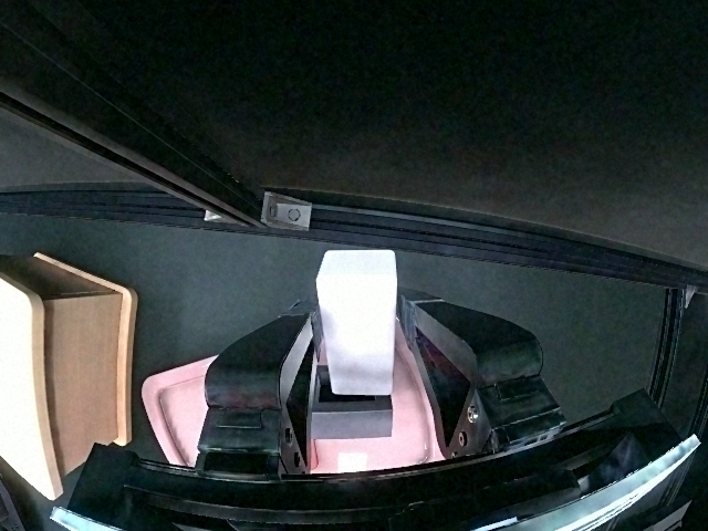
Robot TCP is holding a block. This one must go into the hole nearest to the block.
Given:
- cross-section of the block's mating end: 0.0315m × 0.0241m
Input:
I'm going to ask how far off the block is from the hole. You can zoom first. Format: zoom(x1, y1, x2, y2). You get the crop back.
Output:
zoom(270, 280, 490, 500)
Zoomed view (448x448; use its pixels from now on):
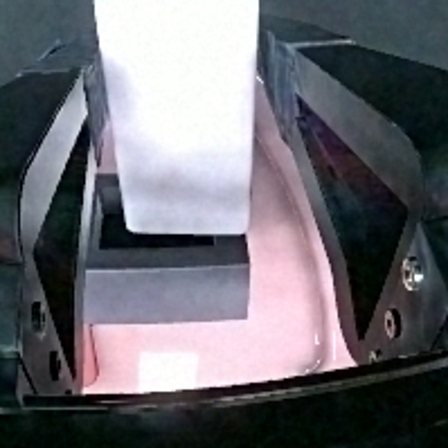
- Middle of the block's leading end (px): (189, 201)
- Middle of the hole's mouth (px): (154, 215)
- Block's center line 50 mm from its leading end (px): (183, 52)
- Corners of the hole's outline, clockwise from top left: (98, 187), (210, 183), (216, 245), (91, 249)
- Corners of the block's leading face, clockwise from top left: (137, 168), (247, 169), (248, 237), (127, 234)
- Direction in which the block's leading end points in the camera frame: [0.05, 0.87, 0.49]
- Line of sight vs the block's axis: 40°
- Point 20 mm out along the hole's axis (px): (149, 159)
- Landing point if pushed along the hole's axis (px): (190, 213)
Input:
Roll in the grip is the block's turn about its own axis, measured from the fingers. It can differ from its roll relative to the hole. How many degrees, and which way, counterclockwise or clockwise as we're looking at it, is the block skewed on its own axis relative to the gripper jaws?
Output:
8 degrees clockwise
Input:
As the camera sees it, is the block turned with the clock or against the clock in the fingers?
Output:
with
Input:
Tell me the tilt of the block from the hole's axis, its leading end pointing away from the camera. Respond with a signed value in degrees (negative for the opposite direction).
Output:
7
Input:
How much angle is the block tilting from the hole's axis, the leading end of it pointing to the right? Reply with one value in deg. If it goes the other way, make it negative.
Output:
1
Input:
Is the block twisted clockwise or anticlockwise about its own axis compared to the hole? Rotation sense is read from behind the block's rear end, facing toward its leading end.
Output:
Clockwise
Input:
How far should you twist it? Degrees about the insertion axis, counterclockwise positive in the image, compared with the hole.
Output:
+5
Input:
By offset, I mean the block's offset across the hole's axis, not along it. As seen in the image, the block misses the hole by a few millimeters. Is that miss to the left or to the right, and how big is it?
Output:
To the right, 9.8 mm
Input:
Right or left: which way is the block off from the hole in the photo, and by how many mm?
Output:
Right, 9.8 mm
